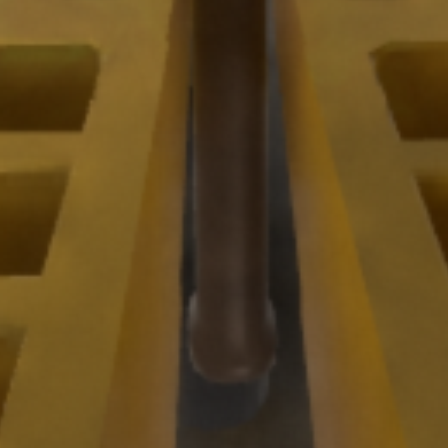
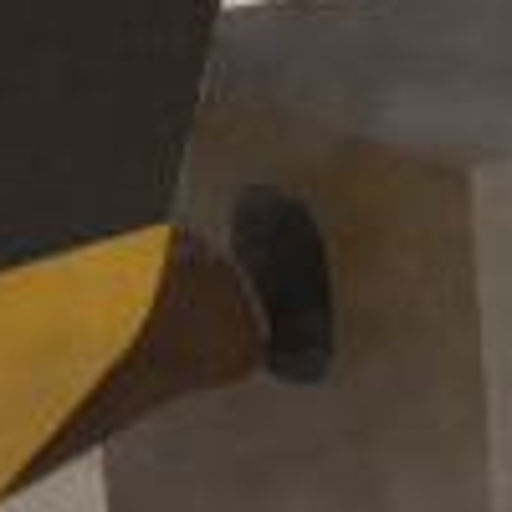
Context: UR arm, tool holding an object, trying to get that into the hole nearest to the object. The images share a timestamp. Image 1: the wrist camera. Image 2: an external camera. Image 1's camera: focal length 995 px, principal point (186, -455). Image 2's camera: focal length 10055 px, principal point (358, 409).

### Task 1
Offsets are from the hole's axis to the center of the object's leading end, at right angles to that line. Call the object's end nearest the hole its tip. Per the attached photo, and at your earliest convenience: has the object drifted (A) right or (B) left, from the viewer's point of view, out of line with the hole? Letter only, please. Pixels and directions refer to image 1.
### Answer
A
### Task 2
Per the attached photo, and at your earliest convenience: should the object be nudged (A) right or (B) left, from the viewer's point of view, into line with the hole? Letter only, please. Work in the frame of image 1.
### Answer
B
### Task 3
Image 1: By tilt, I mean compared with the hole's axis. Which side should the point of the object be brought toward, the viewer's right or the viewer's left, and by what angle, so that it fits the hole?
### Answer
The viewer's right, 2°
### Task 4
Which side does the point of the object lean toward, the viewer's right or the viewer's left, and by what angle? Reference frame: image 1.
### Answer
The viewer's left, 2°
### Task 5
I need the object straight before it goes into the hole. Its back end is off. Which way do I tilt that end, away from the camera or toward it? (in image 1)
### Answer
Toward the camera.
